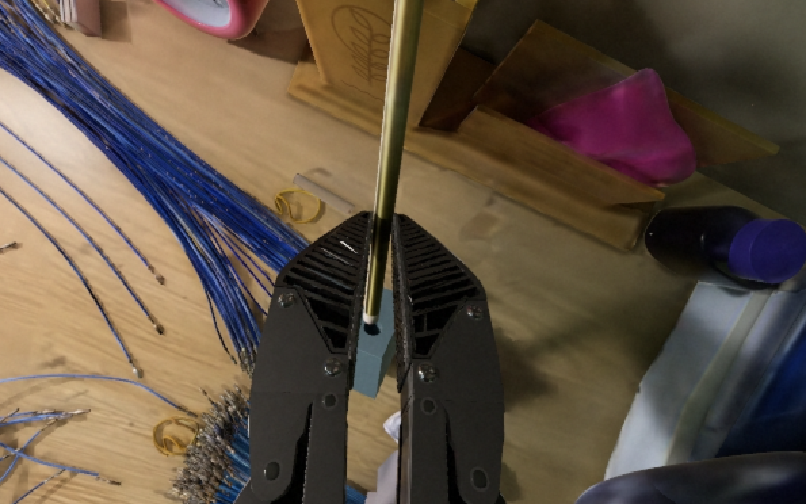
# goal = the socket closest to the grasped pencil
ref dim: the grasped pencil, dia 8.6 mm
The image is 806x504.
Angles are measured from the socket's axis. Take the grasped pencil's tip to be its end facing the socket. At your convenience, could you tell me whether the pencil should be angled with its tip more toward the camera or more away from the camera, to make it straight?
Away
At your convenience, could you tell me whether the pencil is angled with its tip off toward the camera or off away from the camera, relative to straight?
Toward
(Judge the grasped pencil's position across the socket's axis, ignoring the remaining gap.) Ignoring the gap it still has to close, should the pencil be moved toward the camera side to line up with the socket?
No
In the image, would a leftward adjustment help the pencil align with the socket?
No
